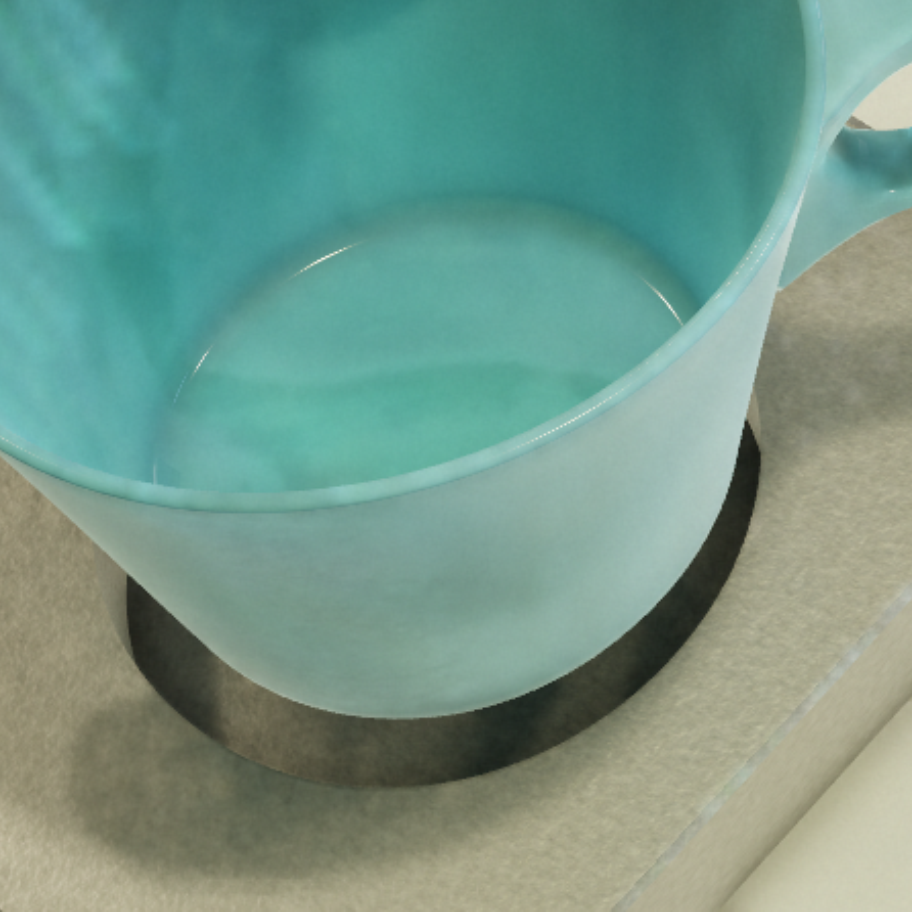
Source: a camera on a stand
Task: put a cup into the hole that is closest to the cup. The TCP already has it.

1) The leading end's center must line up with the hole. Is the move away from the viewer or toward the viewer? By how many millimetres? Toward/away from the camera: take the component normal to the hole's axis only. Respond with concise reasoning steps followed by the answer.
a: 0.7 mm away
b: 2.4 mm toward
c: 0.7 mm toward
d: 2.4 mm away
Leading end at (445, 462), hole at (425, 471)
Gap along the axis ≈ 4.5 mm
Pushed straight in, it lands at (451, 482)
Its miss has a component of 18.3 px toward the viewer
Scale that way ≈ 7.51 px/mm
Offset = 18.3 / 7.51 = 2.4 mm
=> d

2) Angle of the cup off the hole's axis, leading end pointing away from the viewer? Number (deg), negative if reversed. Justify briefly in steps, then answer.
If it were straight, the cup would be seen about 32° from end-on
It's seen about 36° from end-on
Its tail end leans 36 - 32 = 4° away from the viewer, so its leading end points toward the viewer
=> -4

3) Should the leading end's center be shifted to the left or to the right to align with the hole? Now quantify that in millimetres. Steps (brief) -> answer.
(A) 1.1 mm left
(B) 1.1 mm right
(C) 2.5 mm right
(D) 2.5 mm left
Leading end at (445, 462), hole at (425, 471)
Gap along the axis ≈ 4.5 mm
Pushed straight in, it lands at (451, 482)
Its miss has a component of 22.0 px to the right
Scale that way ≈ 8.8 px/mm
Offset = 22.0 / 8.8 = 2.5 mm
=> D
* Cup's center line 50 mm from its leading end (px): (368, 183)
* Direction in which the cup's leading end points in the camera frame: [0.15, 0.61, 0.78]
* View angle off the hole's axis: 32°
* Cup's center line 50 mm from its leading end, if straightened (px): (374, 209)
